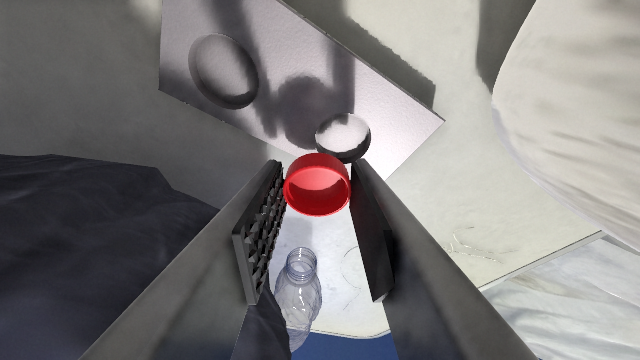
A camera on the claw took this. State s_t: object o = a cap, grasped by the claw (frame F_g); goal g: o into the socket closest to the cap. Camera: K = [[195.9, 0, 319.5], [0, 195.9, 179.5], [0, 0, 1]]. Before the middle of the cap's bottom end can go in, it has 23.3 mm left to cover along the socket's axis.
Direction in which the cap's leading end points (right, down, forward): [0.01, -0.62, 0.79]
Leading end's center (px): [317, 178]
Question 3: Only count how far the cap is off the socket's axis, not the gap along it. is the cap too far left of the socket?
yes
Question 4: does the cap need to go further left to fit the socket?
no
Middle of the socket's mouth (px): [342, 141]
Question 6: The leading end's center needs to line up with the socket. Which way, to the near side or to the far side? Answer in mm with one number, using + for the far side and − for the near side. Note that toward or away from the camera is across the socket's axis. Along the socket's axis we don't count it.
-8
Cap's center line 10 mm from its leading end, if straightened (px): [316, 192]
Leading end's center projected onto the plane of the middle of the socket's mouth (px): [318, 153]
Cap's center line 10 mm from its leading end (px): [317, 192]
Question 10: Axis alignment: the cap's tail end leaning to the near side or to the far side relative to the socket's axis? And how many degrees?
0 deg
